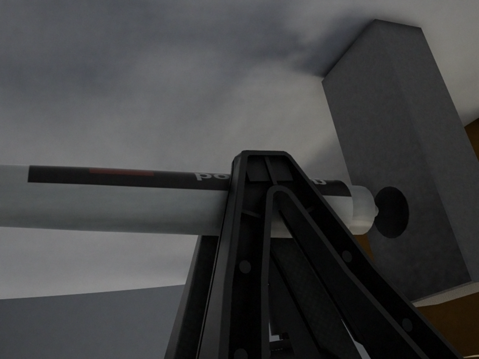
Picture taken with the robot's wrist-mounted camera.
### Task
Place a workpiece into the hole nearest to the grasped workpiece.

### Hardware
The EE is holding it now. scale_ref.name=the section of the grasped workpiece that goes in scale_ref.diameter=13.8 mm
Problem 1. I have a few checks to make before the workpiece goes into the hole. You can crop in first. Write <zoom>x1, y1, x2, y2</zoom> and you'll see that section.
<zoom>220, 80, 460, 320</zoom>
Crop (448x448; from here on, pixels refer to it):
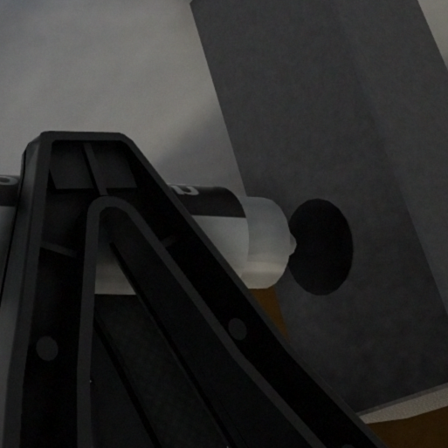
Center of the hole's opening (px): (317, 246)
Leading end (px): (293, 244)
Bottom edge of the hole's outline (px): (319, 295)
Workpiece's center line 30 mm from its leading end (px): (121, 237)
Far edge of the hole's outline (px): (284, 247)
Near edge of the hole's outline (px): (353, 246)
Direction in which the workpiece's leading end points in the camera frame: [0.92, 0.06, 0.38]
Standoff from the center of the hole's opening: 4 mm
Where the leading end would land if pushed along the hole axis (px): (314, 243)
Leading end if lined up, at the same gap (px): (295, 247)

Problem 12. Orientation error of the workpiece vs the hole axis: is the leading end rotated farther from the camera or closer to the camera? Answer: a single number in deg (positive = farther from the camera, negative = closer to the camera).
-2

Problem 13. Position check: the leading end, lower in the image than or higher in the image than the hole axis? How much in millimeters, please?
0 mm

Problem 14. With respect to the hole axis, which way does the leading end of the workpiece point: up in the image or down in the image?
Down

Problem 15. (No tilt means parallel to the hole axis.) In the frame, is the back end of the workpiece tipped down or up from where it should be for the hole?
up
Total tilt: 3 degrees
